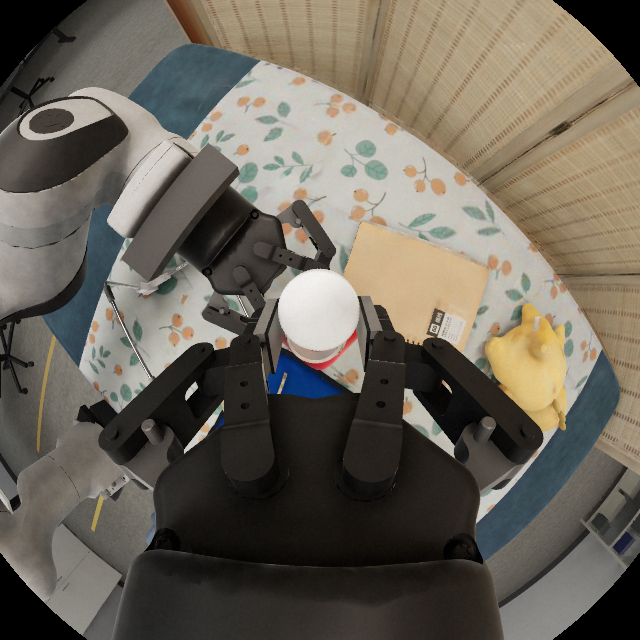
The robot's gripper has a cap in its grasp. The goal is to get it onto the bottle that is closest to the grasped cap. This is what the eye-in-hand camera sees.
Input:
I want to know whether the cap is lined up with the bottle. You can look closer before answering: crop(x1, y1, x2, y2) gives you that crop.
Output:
crop(190, 180, 400, 390)
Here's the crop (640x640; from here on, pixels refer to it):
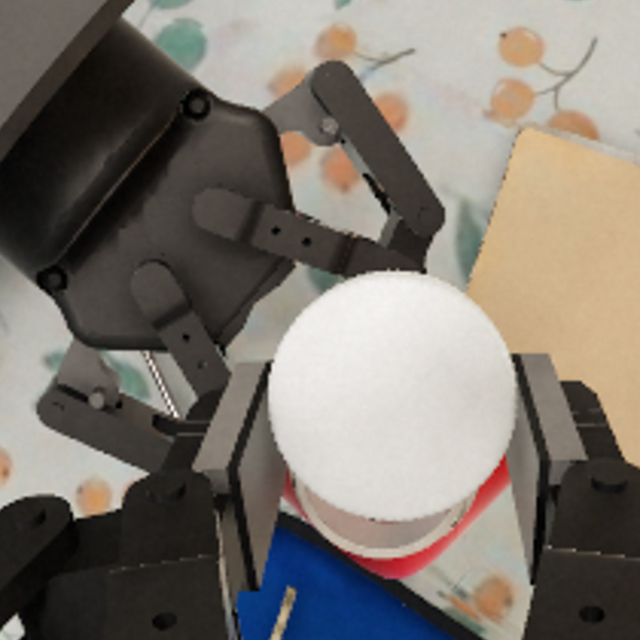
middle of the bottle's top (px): [381, 474]
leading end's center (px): [394, 385]
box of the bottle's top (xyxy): [294, 386, 469, 558]
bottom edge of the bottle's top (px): [382, 560]
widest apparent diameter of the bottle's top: 176 px
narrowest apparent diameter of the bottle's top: 172 px
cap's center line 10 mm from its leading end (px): [393, 395]
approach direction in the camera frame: [0.03, -0.11, 0.99]
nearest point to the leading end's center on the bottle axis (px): [380, 480]
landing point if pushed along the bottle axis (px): [395, 383]
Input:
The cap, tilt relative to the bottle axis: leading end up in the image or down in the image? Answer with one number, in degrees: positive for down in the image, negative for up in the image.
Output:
-6
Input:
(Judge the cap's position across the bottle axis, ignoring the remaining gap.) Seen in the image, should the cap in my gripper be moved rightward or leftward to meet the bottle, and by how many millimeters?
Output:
Leftward, 2.6 mm
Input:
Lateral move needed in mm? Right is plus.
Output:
-2.6 mm
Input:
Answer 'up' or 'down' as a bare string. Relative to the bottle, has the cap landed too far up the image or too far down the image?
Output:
up
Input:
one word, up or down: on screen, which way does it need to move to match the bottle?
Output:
down
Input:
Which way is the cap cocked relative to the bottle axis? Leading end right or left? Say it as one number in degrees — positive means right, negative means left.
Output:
-1
